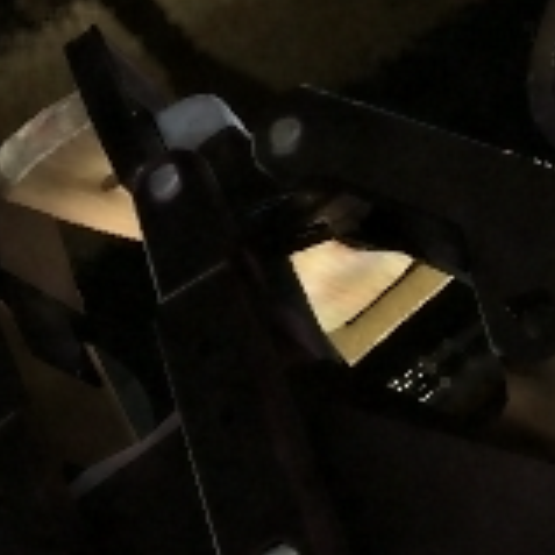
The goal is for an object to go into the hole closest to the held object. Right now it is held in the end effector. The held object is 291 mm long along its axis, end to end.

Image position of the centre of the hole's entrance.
[382, 283]

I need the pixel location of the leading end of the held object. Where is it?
[375, 292]

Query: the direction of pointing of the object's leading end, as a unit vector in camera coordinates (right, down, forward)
[0.20, 0.29, 0.94]

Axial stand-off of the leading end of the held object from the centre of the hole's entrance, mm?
Hard to tell from nearly end-on: roughly 0 to 31 mm. A side view would help.

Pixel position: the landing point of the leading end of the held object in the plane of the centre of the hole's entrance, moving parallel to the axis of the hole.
[376, 293]

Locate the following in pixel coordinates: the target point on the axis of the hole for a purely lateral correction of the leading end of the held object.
[381, 281]

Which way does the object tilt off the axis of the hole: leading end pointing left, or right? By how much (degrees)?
right, 9°
